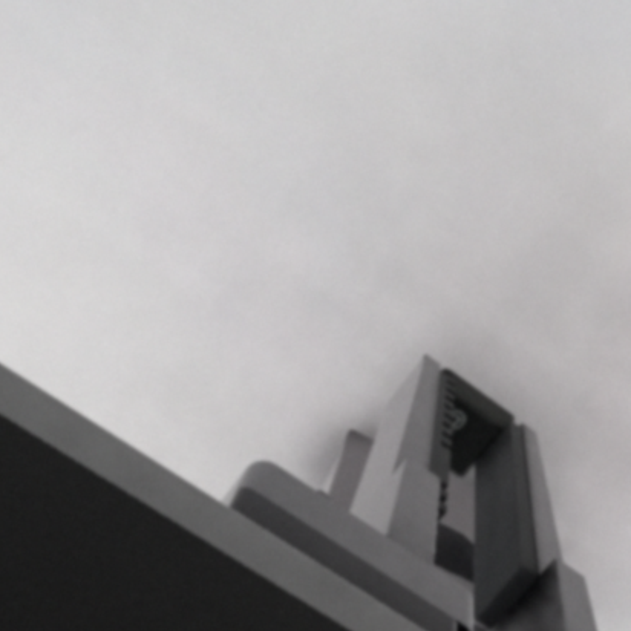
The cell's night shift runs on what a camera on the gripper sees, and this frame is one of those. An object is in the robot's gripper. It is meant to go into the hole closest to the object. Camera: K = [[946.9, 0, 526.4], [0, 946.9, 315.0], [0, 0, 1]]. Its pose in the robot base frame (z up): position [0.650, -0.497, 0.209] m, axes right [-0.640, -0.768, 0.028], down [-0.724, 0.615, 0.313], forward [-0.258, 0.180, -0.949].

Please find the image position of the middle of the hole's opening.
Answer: (447, 547)

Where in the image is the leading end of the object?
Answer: (425, 458)

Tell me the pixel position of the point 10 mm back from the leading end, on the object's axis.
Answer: (455, 424)

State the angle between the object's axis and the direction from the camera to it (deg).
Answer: 63

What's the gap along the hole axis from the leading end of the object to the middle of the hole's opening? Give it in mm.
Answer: 18.7 mm

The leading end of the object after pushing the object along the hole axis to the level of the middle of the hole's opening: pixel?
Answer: (383, 529)

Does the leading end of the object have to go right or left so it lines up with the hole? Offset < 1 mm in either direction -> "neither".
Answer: right

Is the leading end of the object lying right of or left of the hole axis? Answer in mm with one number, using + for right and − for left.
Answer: -13.7

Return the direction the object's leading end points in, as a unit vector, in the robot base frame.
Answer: [-0.20, 0.98, -0.06]

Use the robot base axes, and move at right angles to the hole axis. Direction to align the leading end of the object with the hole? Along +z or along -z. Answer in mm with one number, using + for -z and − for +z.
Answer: 4.2

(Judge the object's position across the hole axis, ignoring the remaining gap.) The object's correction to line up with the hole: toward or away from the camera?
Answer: Away

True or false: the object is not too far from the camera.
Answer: True

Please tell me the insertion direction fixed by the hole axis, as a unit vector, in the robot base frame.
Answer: [-0.35, 0.94, 0.00]
